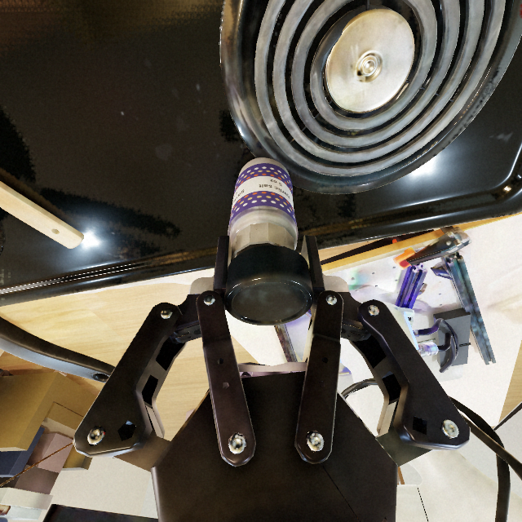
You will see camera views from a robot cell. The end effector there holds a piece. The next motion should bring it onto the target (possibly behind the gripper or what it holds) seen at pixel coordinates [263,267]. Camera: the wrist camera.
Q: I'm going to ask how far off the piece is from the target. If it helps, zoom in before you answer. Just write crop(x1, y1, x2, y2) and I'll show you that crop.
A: crop(190, 180, 330, 320)
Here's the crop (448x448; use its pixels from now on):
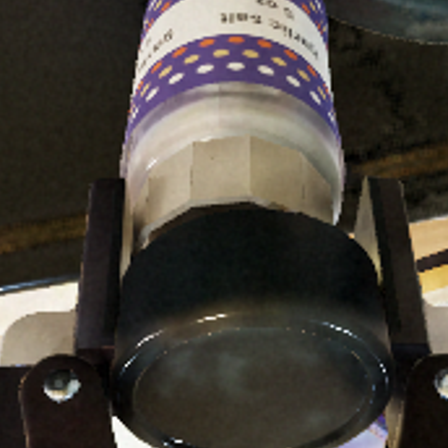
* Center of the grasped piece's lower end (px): [251, 297]
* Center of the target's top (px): [233, 279]
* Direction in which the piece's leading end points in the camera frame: [-0.01, -0.74, 0.67]
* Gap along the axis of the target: 7.9 mm
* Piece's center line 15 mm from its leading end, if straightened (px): [251, 364]
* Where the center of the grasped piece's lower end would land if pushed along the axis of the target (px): [250, 265]
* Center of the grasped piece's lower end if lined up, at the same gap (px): [233, 310]

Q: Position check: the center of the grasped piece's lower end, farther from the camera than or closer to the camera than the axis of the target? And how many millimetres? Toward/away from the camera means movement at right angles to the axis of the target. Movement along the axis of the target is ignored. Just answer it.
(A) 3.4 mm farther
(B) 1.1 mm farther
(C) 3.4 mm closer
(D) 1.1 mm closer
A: C

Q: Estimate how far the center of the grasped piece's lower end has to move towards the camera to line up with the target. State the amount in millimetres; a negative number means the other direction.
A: -3.4

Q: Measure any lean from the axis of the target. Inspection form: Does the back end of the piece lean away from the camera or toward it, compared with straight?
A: The back end leans 4.6° away from the camera.

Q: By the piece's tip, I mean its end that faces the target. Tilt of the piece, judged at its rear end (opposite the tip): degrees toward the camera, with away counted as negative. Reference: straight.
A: -4.6°

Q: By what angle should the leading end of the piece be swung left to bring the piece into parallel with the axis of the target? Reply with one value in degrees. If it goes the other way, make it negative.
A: -1.0
